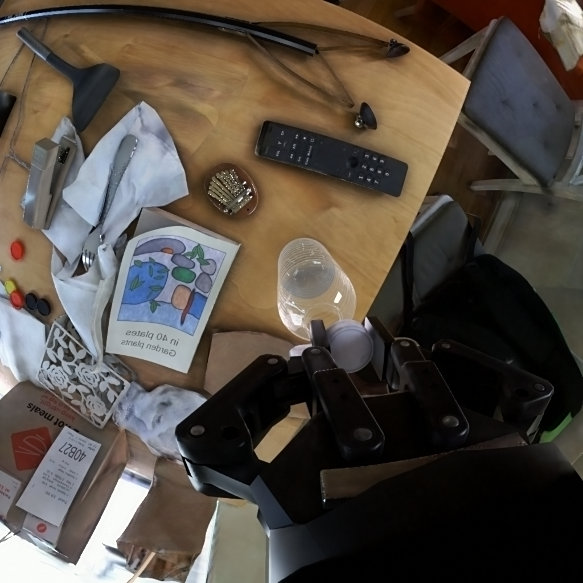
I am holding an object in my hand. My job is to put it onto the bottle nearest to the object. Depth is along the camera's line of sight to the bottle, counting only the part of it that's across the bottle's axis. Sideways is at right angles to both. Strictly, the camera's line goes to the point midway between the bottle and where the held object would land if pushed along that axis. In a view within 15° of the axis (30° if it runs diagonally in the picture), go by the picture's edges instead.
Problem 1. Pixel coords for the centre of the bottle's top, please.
(323, 322)

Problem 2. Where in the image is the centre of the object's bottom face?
(345, 343)

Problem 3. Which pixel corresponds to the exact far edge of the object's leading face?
(353, 364)

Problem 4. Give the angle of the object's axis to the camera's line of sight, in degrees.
21.6°

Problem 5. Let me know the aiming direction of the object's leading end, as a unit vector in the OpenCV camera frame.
[-0.01, -0.15, 0.99]

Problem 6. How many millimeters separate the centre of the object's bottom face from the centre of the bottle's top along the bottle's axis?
35.6 mm

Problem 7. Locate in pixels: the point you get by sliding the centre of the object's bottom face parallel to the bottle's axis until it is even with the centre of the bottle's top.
(335, 318)

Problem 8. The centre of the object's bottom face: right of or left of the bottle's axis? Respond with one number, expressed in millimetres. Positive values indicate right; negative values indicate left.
+8.4

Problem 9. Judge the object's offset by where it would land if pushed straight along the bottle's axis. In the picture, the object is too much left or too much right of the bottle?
Too much right

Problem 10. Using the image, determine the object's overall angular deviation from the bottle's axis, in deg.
9.9°
